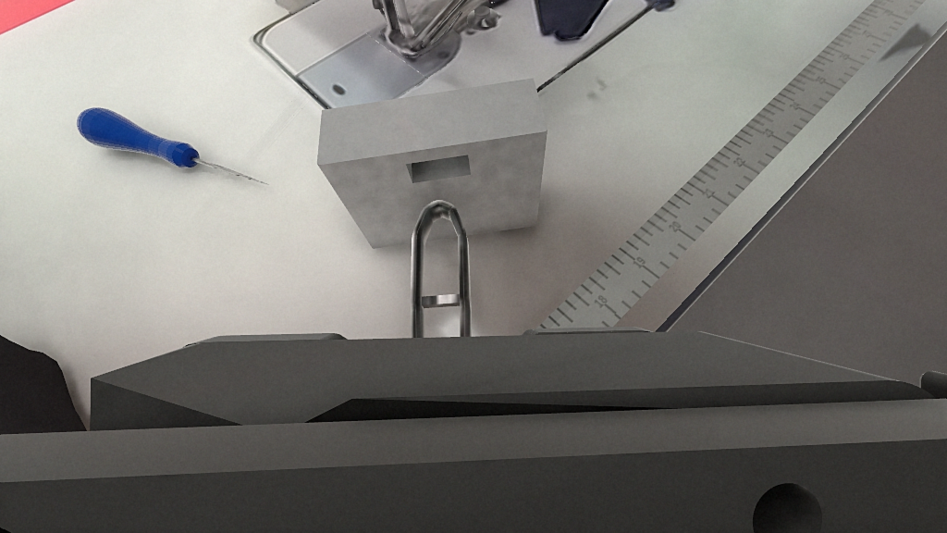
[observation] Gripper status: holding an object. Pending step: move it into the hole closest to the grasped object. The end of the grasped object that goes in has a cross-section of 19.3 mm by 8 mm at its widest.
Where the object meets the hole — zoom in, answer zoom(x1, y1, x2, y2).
zoom(330, 120, 590, 380)
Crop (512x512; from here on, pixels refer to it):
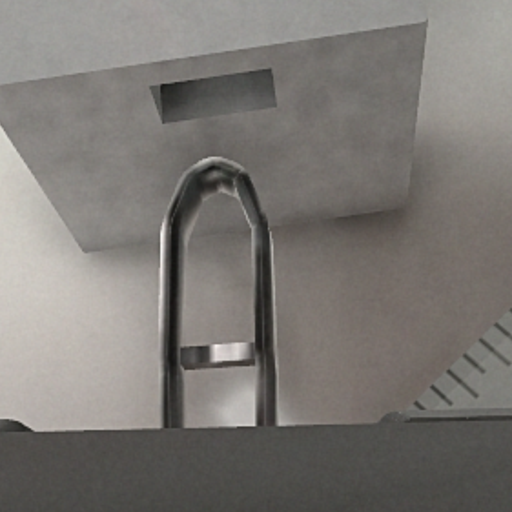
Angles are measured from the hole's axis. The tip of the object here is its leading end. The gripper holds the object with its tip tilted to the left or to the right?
The tip is tilted to the right.
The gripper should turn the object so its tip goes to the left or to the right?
So the tip goes to the left.
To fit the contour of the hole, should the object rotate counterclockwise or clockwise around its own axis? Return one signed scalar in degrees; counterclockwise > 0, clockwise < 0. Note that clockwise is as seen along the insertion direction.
0
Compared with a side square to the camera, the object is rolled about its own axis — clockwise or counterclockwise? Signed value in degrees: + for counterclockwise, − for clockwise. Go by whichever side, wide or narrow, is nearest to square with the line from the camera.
10
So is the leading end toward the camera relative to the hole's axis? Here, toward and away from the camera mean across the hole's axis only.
No
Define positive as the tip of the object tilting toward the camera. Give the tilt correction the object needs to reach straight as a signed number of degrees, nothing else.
-5
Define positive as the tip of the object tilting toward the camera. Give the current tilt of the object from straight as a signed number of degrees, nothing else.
5
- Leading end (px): (218, 167)
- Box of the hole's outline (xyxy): [148, 68, 277, 123]
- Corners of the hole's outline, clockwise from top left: (148, 86), (271, 68), (277, 107), (162, 123)
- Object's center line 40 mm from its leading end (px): (215, 371)
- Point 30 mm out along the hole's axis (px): (228, 239)
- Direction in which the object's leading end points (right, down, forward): [-0.02, -0.93, 0.38]
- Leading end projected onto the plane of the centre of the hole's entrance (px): (215, 139)
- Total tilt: 7 degrees
